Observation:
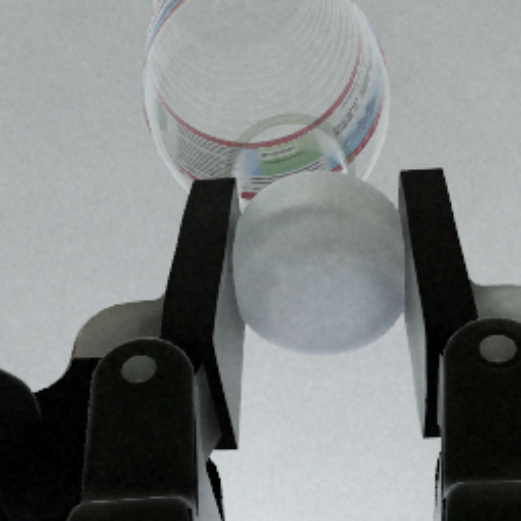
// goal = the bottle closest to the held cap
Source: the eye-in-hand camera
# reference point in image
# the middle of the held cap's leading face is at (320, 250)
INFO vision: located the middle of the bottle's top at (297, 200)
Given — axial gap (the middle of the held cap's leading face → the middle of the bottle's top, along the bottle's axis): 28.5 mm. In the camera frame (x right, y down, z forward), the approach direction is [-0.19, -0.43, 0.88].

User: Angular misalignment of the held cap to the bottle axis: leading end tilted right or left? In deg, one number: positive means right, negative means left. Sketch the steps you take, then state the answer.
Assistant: Leading end at (320, 250)
10 mm back along its center line: (320, 282)
If it were straight, that would be at (332, 286)
The difference has a component of 10.1 px left
At about 6.65 px/mm, that's 10.1 / 6.65 = 1.5 mm
Its rear end leans asin(1.5 / 10) = 9° that way, so its leading end points right
Answer: 9

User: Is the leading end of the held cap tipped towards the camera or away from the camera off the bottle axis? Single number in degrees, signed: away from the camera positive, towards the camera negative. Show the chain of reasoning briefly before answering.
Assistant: Leading end at (320, 250)
10 mm back along its center line: (320, 282)
If it were straight, that would be at (332, 286)
The difference has a component of 6.6 px towards the camera
At about 5.24 px/mm, that's 6.6 / 5.24 = 1.3 mm
Its rear end leans asin(1.3 / 10) = 7° that way, so its leading end points away from the camera
Answer: 7

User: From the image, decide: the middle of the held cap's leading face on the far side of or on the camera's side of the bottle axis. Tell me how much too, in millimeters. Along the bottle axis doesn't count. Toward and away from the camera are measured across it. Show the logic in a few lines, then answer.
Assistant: Leading end at (320, 250), bottle at (297, 200)
Gap along the axis ≈ 28.5 mm
Pushed straight on, it lands at (294, 167)
Its miss has a component of 32.5 px towards the camera
Scale that way ≈ 4.46 px/mm
Offset = 32.5 / 4.46 = 7.3 mm
Answer: camera's side, 7.3 mm

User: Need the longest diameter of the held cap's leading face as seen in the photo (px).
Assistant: 176 px

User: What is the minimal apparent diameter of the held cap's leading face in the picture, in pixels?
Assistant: 153 px

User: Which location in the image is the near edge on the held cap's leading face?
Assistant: (298, 171)

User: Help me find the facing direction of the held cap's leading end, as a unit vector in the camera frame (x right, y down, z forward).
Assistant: [-0.01, -0.36, 0.93]

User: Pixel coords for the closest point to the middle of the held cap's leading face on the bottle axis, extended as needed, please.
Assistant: (323, 286)
